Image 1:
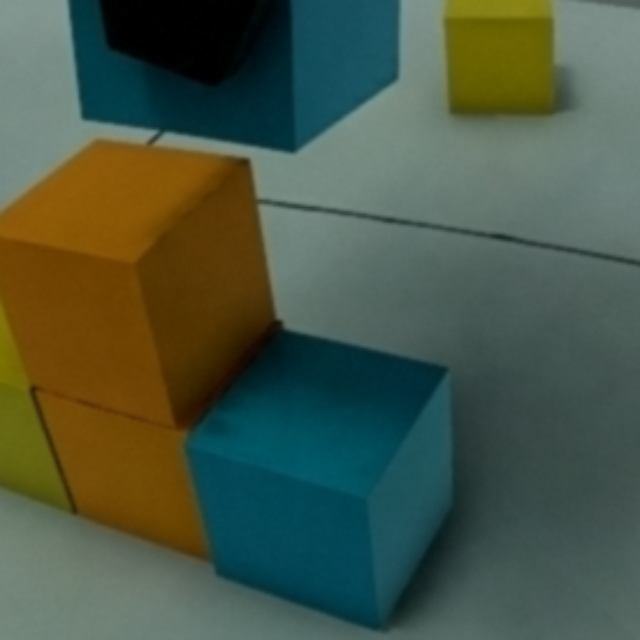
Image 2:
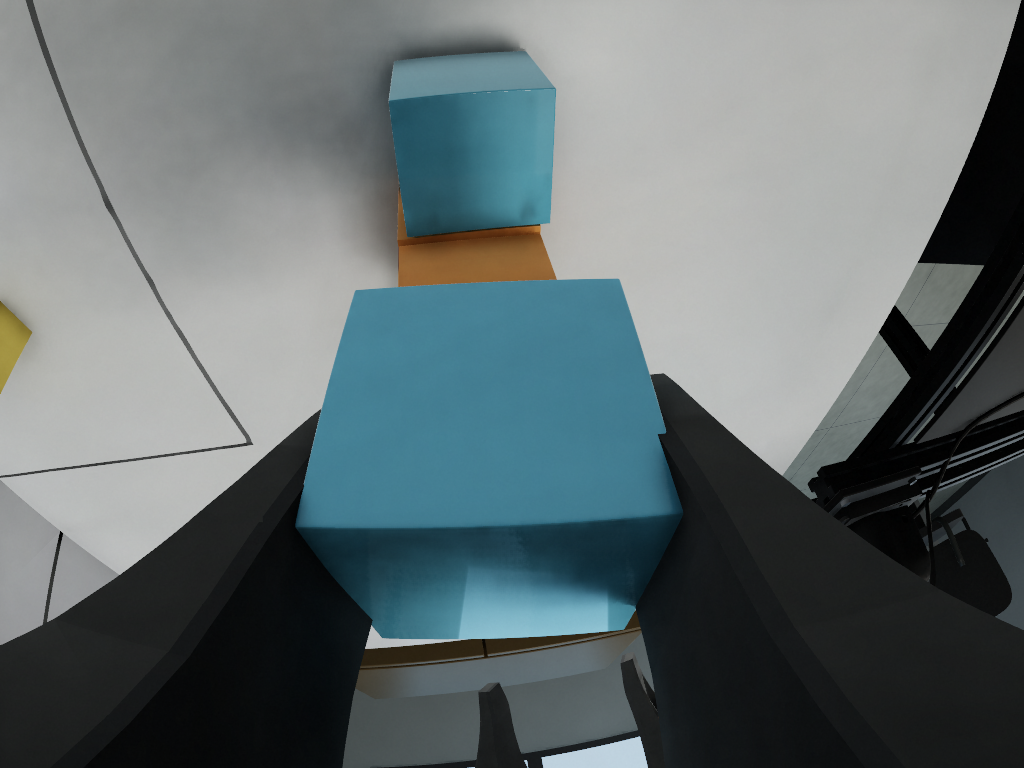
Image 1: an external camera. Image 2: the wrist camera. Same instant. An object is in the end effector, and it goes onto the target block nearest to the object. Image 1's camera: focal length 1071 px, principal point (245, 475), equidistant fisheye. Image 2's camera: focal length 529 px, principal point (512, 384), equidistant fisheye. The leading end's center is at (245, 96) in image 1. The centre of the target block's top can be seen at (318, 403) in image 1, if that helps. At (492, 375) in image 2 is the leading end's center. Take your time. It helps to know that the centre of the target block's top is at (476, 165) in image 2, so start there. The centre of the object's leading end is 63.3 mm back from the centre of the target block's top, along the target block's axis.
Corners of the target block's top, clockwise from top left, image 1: (278, 326), (451, 366), (366, 498), (180, 443)
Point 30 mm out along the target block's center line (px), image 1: (301, 278)
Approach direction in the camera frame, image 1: [0.15, 0.71, 0.68]
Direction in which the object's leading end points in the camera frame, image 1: [0.04, 0.77, 0.63]
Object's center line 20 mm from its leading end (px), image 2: (494, 472)
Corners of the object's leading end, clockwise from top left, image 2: (354, 289), (619, 277), (595, 440), (399, 448)
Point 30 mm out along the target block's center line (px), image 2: (491, 226)
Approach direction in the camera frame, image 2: [-0.16, -0.75, 0.64]
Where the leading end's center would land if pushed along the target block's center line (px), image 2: (460, 196)
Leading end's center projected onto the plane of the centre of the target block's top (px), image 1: (290, 380)
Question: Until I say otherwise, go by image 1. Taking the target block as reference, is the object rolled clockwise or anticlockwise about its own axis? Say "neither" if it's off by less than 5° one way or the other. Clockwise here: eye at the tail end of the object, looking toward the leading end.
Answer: neither
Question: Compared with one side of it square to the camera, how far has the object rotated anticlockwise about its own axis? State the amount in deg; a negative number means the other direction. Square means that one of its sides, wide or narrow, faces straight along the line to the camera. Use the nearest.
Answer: -31
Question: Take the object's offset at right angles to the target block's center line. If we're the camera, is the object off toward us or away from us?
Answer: away from us
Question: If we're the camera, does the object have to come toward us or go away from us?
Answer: toward us
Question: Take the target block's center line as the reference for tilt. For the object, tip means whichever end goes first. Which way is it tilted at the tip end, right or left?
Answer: left
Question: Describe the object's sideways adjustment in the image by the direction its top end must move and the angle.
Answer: Left, 6°
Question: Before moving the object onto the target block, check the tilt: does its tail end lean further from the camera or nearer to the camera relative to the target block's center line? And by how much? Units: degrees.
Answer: 4° further
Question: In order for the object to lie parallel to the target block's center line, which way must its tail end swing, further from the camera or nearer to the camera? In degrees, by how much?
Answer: 4° nearer
